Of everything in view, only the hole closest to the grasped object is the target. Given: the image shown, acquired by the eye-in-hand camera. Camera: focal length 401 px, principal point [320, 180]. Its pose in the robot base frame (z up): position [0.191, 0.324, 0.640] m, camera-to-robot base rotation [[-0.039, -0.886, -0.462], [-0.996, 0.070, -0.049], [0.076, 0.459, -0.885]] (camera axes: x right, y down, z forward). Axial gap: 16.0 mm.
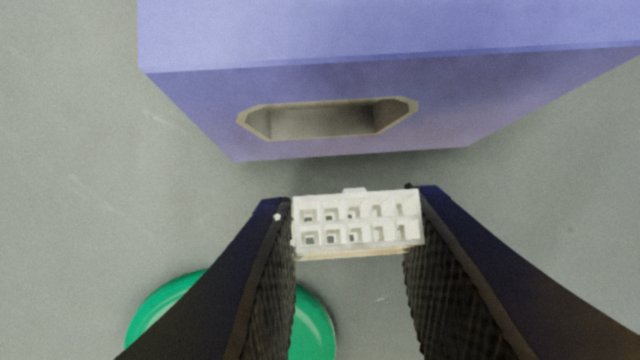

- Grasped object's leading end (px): [348, 197]
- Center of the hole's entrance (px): [326, 122]
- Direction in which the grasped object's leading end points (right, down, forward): [-0.07, -0.98, 0.21]
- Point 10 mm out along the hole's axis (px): [330, 169]
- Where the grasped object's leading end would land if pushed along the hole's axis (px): [341, 120]
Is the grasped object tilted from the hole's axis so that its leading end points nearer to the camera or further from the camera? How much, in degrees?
5 deg further
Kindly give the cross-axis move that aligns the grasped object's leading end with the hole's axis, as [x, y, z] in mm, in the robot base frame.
[-0.2, 3.2, -0.3]
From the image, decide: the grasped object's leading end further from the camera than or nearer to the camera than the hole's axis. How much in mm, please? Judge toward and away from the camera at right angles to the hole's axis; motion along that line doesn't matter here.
0.0 mm
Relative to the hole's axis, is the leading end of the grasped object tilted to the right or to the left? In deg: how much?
0 deg
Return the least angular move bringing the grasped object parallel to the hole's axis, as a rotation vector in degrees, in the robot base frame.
[0, -5, 0]
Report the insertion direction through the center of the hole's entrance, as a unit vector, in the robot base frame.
[0.82, 0.00, -0.57]
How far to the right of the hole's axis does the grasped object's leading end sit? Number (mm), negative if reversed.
3.2
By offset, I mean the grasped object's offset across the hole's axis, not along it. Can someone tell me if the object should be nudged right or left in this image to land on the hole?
It should be nudged left.
